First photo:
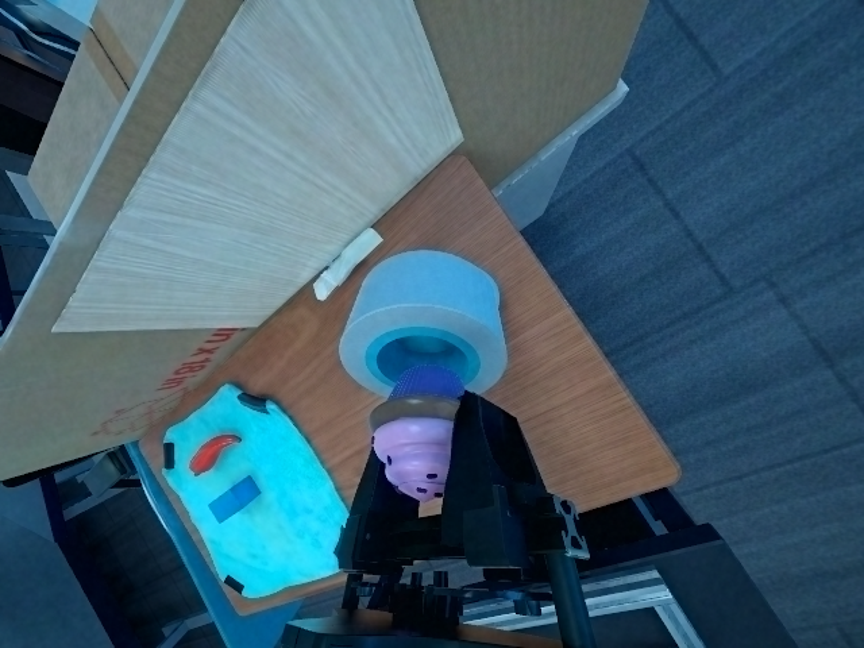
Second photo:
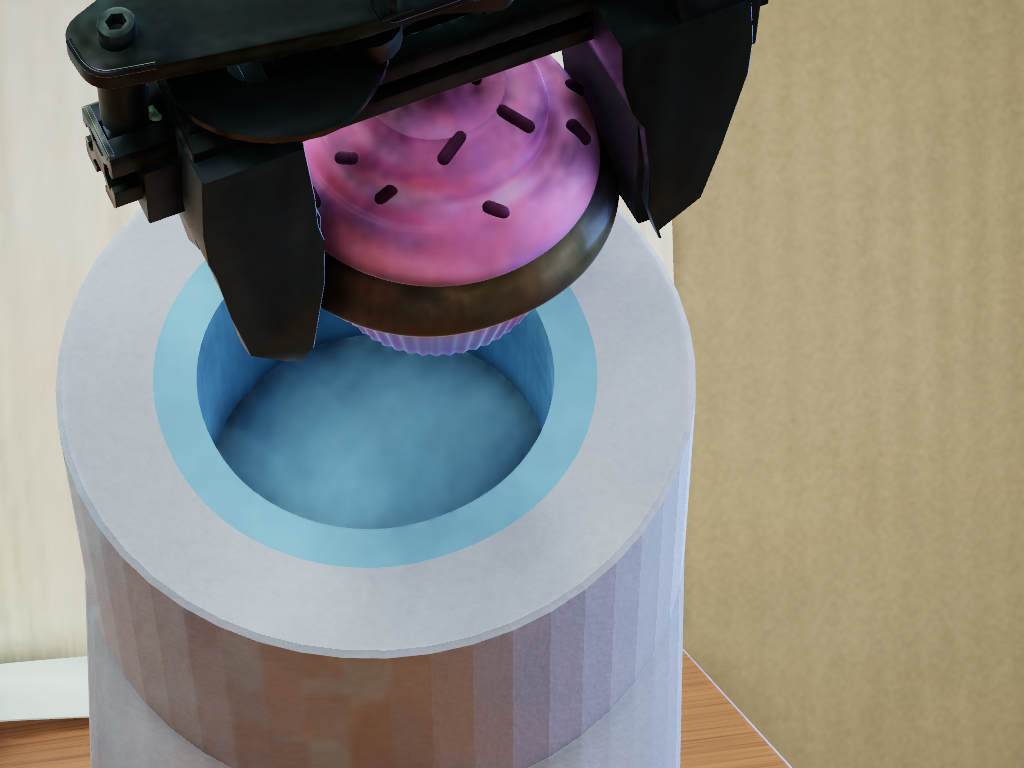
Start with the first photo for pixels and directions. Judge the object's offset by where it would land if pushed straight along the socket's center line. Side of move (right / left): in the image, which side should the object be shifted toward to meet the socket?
Left

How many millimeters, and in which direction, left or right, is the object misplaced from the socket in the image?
5 mm, right

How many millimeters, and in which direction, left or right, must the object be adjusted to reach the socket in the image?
5 mm, left

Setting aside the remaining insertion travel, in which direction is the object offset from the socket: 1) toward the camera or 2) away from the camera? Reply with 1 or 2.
1
